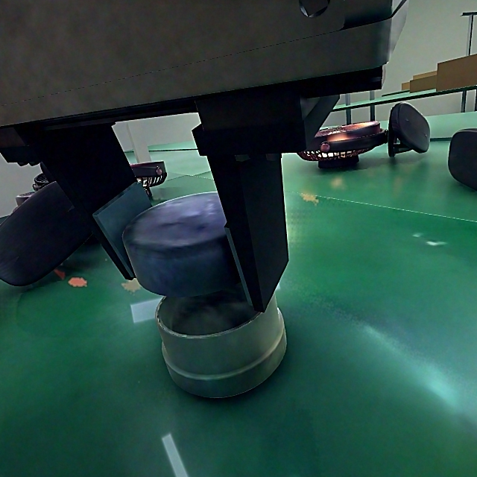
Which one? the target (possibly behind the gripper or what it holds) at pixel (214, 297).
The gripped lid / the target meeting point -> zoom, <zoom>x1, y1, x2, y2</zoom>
<zoom>90, 110, 340, 360</zoom>
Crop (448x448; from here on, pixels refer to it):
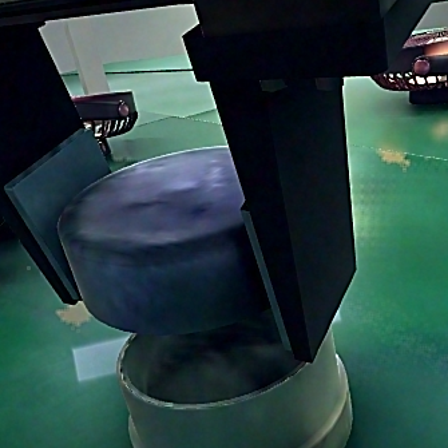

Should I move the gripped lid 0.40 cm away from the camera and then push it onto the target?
Not yet. That move goes the wrong way. Swing the gripped lid's top 5.7 deg away from the camera, pivoting on its leading end. Shift the gripped lid 0.40 cm towards the camera. Then slide it straight on.

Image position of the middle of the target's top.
[223, 336]

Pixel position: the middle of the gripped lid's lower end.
[201, 258]

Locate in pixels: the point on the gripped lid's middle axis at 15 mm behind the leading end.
[189, 207]

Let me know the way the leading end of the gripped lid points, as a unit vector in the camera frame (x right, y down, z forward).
[0.14, 0.88, 0.46]

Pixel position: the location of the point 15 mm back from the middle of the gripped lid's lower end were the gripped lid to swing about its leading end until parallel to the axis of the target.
[188, 205]

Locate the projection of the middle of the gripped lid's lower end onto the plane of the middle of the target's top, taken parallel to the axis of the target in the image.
[220, 328]

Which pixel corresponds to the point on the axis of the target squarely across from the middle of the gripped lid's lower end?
[204, 264]
